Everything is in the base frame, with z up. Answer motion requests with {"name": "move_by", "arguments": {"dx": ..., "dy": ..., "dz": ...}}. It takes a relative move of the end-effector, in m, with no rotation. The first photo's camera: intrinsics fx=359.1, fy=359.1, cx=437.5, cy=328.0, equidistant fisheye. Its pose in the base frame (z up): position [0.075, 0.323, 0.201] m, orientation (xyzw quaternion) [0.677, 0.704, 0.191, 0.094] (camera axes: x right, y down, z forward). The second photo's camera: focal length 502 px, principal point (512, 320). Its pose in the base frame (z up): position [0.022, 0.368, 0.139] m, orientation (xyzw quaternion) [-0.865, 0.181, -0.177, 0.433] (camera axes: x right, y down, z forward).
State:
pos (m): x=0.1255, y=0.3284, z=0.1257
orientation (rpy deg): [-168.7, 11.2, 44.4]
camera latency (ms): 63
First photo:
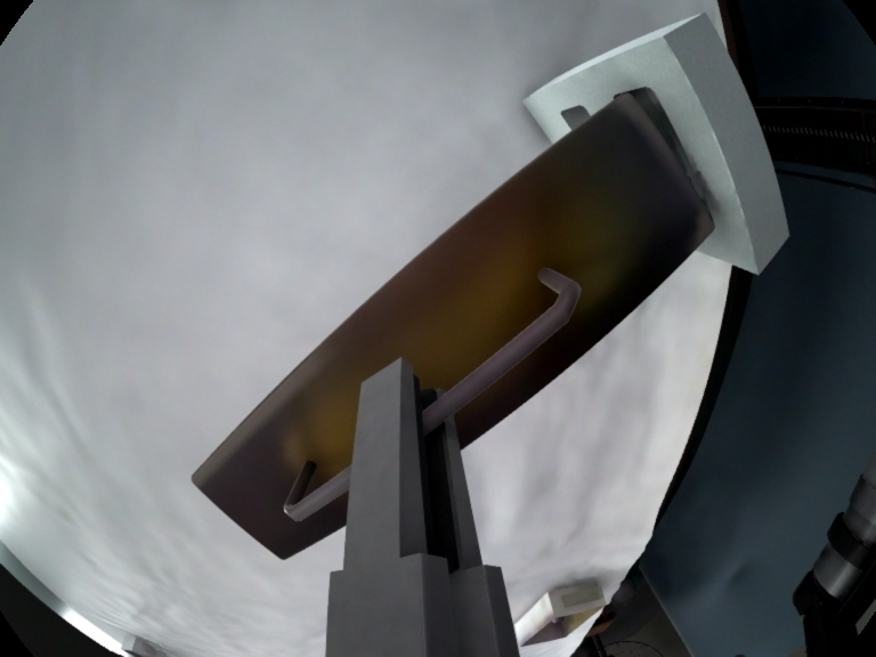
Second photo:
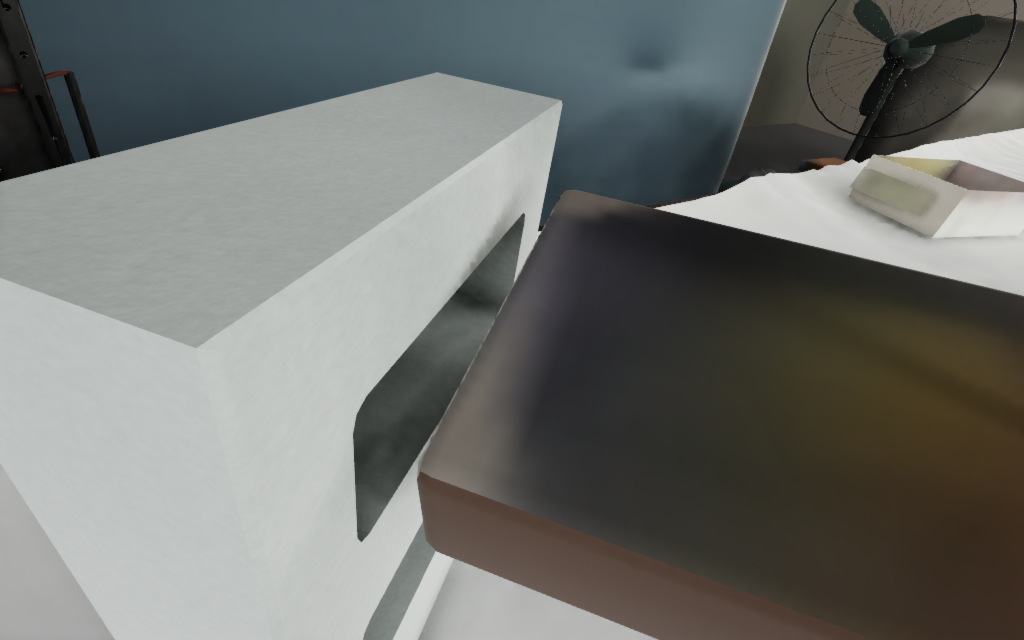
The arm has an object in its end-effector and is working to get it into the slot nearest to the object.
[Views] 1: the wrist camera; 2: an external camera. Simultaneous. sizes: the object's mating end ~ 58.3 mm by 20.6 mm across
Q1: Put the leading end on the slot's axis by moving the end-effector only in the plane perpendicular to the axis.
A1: {"name": "move_by", "arguments": {"dx": 0.0025, "dy": 0.0025, "dz": -0.0065}}
